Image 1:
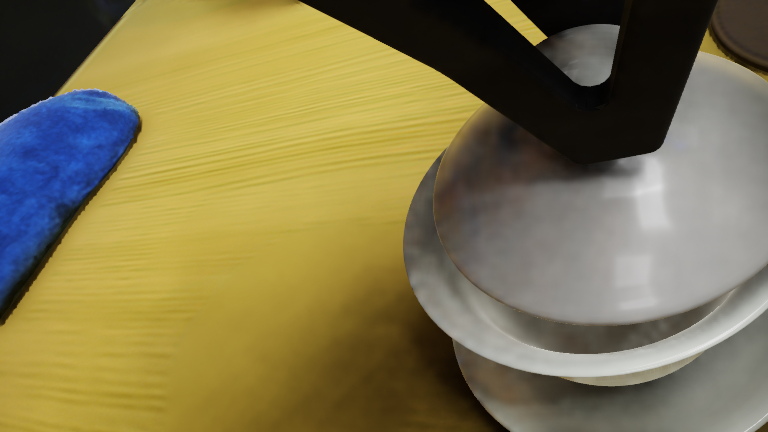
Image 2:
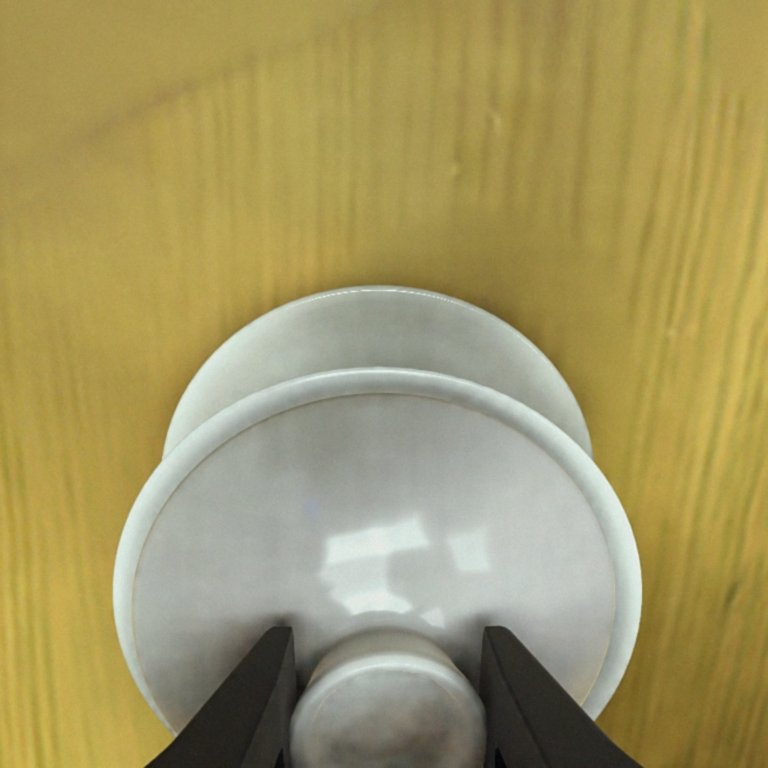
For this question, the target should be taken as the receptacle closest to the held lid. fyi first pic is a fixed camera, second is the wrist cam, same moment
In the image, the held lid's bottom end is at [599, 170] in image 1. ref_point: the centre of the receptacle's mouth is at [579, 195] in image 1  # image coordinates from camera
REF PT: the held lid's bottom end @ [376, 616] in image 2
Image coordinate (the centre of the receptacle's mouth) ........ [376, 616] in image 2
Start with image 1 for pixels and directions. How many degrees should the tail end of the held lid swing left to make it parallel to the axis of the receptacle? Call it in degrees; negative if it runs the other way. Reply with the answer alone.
1

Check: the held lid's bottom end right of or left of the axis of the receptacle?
Right

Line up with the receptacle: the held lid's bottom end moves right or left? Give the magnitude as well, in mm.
Left, 5 mm

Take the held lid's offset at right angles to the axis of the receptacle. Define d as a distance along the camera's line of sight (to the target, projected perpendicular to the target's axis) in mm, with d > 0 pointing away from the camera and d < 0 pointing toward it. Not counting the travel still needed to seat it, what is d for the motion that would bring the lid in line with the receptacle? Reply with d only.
1

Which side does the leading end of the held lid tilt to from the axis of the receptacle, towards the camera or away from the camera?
Away

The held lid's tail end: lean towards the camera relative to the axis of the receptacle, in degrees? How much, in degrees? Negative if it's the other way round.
3
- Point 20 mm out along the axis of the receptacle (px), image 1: [561, 132]
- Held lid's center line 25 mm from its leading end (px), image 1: [581, 83]
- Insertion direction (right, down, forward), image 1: [0.41, 0.62, 0.66]
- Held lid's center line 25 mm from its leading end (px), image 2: [387, 726]
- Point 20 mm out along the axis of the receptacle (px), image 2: [376, 698]
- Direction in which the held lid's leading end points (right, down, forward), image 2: [-0.06, -0.31, 0.95]
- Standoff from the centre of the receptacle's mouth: 8 mm
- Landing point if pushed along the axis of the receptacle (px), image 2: [376, 588]
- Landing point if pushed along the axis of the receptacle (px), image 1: [604, 193]
